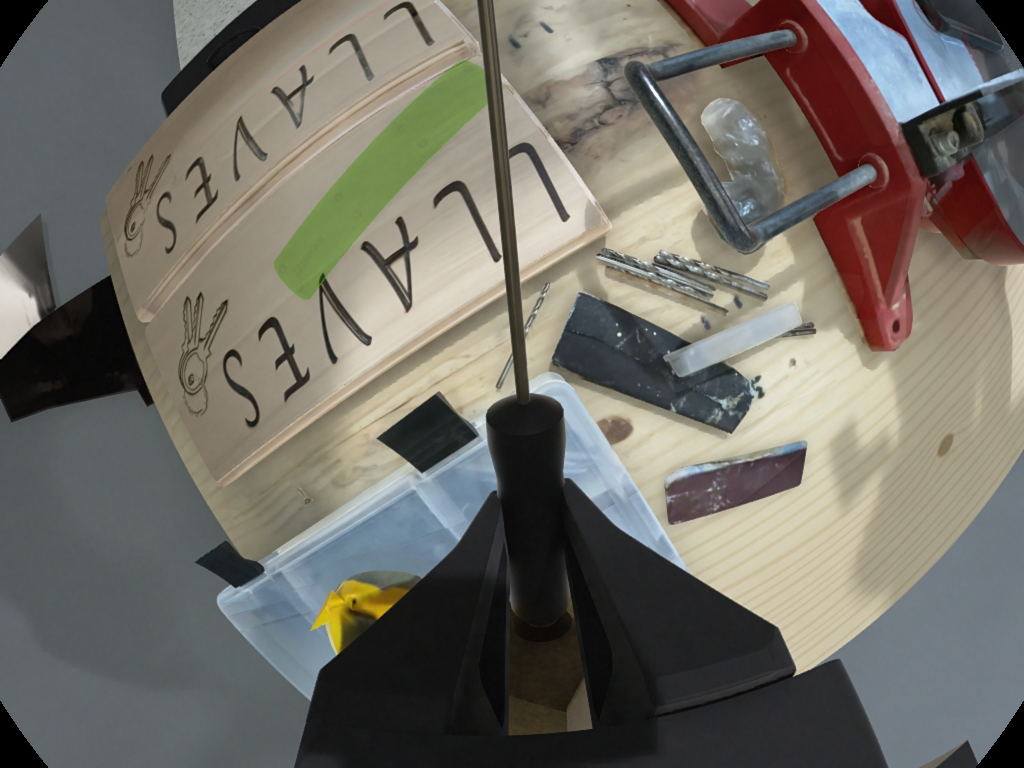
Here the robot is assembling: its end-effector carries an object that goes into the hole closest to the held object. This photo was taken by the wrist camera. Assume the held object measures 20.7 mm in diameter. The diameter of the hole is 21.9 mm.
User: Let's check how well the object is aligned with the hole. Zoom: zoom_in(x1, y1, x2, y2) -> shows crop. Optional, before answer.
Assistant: zoom_in(390, 410, 700, 720)
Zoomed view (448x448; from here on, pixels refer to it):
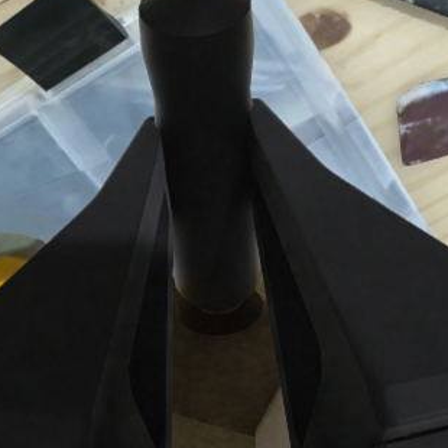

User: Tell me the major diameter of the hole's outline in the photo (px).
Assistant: 87 px

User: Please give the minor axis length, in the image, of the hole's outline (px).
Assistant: 55 px

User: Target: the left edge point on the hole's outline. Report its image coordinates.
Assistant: (176, 309)

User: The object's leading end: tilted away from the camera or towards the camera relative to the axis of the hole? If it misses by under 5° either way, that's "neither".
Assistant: Away

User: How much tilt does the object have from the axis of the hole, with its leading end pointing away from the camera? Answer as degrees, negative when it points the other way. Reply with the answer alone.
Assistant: 19.5

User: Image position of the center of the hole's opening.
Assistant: (219, 306)

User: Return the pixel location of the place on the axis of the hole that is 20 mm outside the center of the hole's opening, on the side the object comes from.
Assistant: (215, 246)

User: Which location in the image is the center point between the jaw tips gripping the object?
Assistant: (205, 132)

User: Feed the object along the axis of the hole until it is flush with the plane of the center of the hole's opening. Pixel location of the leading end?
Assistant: (219, 302)

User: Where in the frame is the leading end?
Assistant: (218, 291)

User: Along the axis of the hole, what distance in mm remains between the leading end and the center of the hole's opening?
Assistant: 4.2 mm

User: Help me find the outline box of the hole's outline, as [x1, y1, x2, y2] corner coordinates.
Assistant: [176, 280, 263, 335]

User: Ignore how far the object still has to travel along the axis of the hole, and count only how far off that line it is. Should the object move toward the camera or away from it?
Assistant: toward

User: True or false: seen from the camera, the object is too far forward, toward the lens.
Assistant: False

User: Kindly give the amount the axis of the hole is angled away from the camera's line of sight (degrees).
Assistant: 48.2°

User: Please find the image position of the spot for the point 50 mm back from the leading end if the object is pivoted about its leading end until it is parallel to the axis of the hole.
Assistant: (204, 116)

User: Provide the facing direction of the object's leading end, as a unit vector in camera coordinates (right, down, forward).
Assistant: [0.09, 0.88, 0.47]

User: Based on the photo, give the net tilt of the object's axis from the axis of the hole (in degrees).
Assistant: 19.5°
